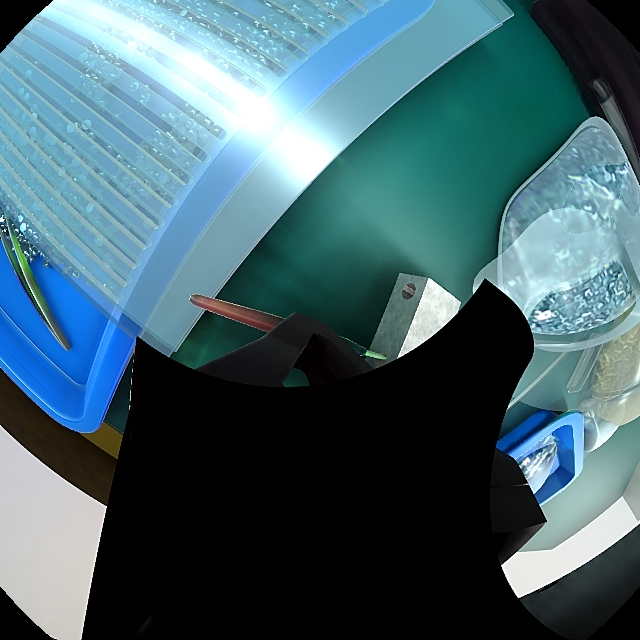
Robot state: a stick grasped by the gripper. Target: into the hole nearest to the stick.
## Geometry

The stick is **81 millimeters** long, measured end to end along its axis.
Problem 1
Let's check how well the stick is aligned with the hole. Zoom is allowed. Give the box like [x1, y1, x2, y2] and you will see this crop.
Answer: [320, 310, 420, 410]
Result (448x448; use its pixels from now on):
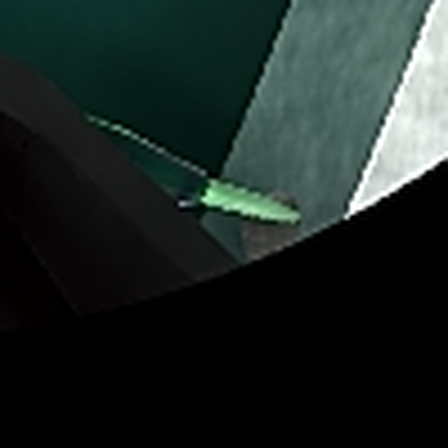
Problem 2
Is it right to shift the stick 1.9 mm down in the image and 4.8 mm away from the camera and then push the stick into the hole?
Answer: No. Swing the stick's rear end 2.6° towards the camera, pivoting on its leading end. Then make that move, and push it straight in.
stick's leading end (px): [294, 216]
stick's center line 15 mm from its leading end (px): [180, 182]
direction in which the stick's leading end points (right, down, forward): [0.81, 0.28, 0.51]
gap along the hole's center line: 2.5 mm
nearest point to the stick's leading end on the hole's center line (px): [254, 223]
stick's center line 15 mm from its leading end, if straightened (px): [186, 181]
